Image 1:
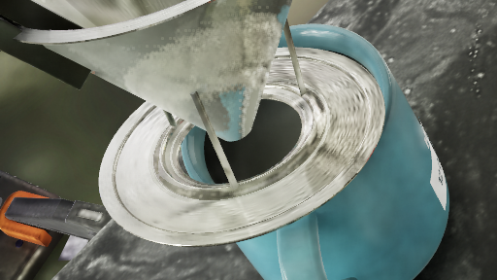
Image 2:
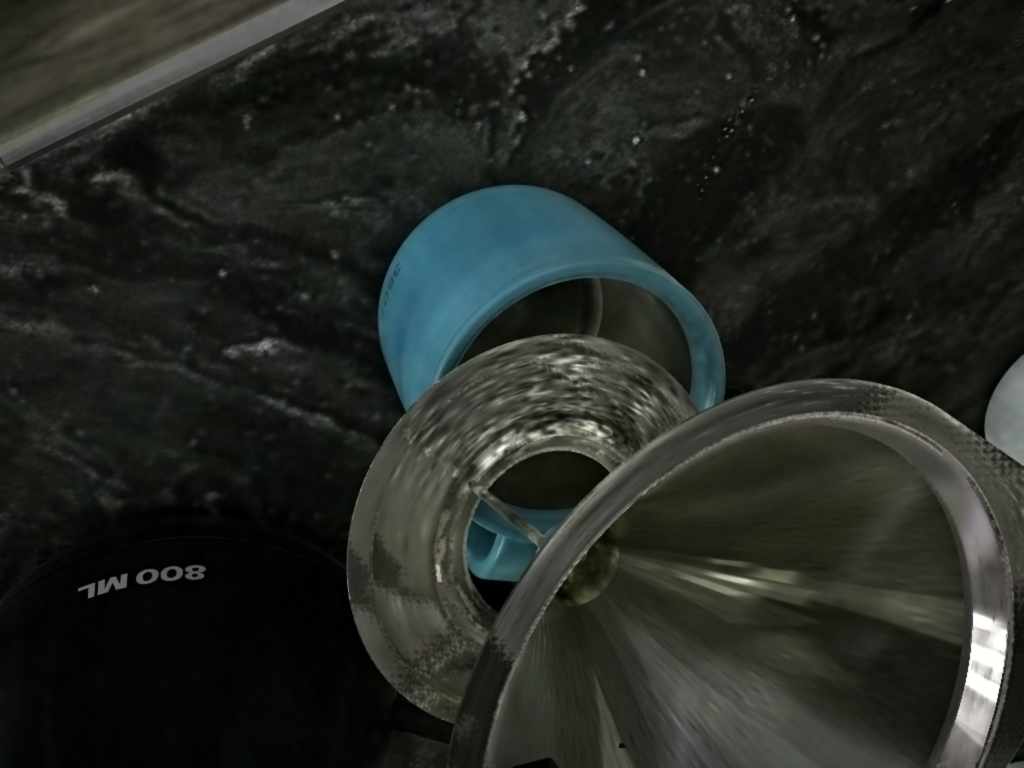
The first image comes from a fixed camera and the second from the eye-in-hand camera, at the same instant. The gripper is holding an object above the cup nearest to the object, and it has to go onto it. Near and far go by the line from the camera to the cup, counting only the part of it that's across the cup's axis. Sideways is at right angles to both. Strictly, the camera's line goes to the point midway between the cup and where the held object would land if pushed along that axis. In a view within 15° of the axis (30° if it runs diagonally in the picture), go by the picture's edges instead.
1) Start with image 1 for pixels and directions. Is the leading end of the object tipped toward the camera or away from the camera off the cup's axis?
Toward
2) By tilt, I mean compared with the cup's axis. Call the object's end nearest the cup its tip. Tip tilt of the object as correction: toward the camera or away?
As correction, the tip should be tilted 12° away from the camera.
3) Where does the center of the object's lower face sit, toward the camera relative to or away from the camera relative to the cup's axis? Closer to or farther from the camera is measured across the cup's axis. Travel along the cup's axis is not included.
Toward
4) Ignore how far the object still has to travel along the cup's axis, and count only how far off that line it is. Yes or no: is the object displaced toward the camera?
Yes
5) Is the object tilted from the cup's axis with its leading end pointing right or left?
Left
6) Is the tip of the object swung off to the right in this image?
No.
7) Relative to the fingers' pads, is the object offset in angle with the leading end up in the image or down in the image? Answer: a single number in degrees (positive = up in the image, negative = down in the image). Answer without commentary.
-32
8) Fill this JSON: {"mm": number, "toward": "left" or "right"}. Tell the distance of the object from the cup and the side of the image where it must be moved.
{"mm": 17.9, "toward": "right"}
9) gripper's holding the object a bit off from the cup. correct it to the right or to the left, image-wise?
to the right
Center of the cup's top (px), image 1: (281, 110)
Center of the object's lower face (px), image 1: (240, 141)
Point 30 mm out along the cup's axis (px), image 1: (250, 60)
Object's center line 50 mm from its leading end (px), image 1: (191, 17)
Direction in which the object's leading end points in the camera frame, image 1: [0.29, 0.75, 0.59]
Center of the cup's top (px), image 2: (583, 414)
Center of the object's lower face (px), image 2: (548, 536)
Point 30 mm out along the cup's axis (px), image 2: (628, 473)
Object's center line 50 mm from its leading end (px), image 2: (666, 628)
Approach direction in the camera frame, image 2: [-0.27, -0.42, 0.87]
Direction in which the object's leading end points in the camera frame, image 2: [-0.41, -0.18, 0.90]
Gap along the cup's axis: 20.0 mm
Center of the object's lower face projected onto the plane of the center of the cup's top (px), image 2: (525, 492)
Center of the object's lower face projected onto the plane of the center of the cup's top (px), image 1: (262, 172)
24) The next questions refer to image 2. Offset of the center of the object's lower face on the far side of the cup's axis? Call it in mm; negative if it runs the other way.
11.2
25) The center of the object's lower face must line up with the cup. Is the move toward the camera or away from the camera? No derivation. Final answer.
Toward
